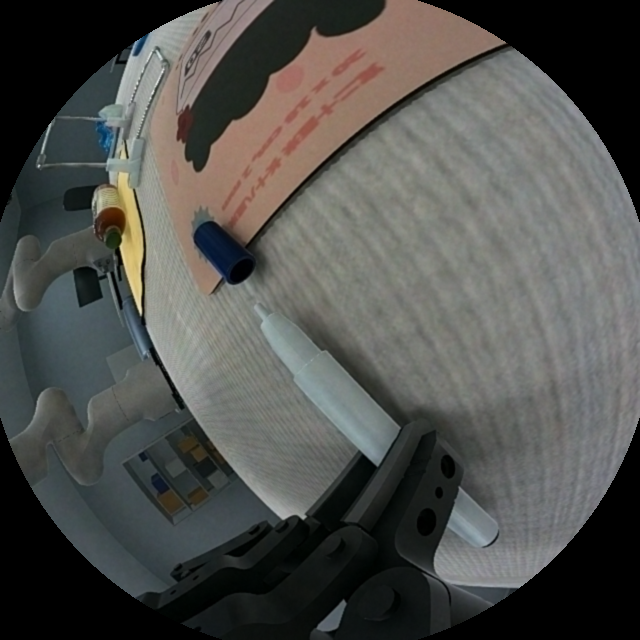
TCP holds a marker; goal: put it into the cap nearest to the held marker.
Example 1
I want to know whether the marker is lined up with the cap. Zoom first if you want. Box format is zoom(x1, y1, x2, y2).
zoom(150, 180, 340, 370)
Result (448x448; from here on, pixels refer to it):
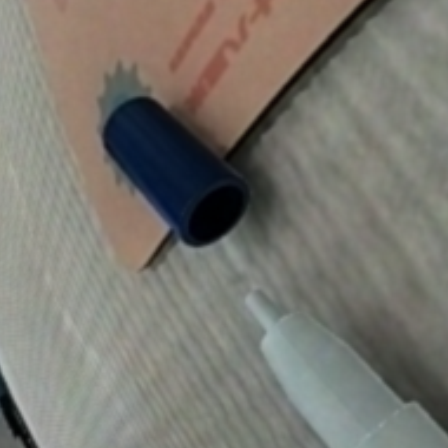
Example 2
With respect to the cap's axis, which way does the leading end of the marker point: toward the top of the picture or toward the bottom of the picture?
Up
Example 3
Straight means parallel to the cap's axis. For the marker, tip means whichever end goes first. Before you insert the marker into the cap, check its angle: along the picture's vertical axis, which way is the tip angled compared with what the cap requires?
Up
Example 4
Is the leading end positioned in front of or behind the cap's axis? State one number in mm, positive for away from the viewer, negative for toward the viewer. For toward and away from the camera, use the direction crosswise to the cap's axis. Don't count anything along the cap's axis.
-6.5
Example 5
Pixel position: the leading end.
[253, 296]
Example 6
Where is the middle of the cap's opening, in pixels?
[216, 213]
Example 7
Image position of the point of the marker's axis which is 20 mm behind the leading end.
[343, 400]
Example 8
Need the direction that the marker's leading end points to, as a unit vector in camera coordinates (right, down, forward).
[-0.67, -0.71, 0.21]
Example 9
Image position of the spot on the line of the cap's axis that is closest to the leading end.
[289, 286]
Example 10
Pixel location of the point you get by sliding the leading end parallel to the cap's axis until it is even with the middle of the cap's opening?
[179, 217]
